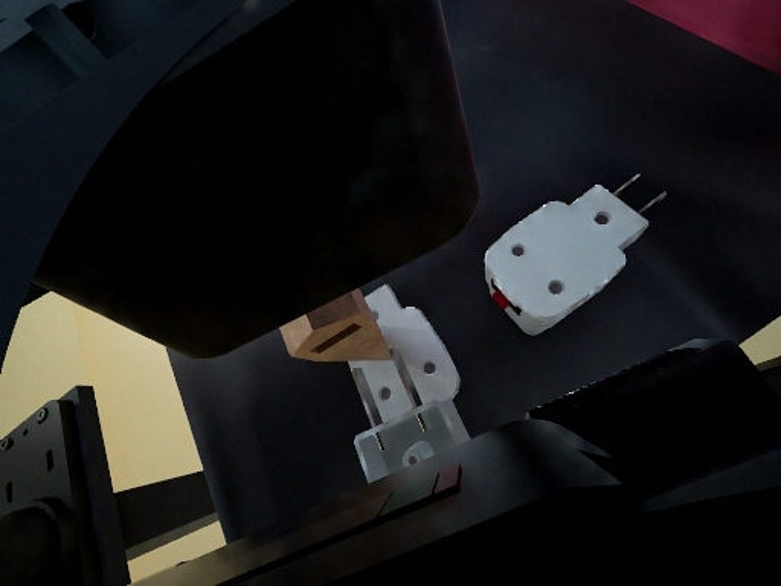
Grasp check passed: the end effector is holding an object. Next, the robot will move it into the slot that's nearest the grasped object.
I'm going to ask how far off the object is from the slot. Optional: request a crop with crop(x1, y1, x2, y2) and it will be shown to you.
crop(280, 280, 480, 480)
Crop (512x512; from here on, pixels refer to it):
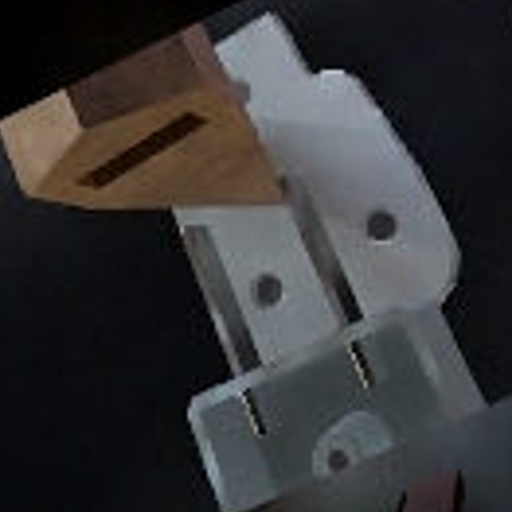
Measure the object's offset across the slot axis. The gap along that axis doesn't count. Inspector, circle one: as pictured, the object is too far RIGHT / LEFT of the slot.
Right
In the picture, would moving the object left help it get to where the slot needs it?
Yes
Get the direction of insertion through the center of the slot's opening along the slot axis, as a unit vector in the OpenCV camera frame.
[-0.45, -0.80, 0.40]
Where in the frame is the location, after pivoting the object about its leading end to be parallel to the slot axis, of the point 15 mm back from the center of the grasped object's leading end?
[303, 330]
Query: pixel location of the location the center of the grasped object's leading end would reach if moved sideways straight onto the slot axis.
[174, 222]
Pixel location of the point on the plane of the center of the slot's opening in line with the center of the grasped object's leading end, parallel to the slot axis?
[207, 137]
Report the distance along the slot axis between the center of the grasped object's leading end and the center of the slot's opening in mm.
9 mm
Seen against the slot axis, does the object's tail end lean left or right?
left
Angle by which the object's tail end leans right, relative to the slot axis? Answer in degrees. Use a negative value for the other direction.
-4
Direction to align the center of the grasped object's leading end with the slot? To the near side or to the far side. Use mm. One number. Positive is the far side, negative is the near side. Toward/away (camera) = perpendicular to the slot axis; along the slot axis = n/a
-5
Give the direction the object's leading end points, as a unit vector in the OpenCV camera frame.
[-0.39, -0.86, 0.34]
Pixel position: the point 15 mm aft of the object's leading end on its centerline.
[295, 335]
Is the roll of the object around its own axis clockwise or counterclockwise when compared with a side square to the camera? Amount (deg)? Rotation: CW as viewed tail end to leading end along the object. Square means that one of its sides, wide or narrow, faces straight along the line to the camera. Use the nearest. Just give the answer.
counterclockwise, 23°
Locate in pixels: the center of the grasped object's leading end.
[240, 202]
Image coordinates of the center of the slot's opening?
[142, 151]
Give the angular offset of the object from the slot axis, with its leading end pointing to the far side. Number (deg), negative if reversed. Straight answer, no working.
-4
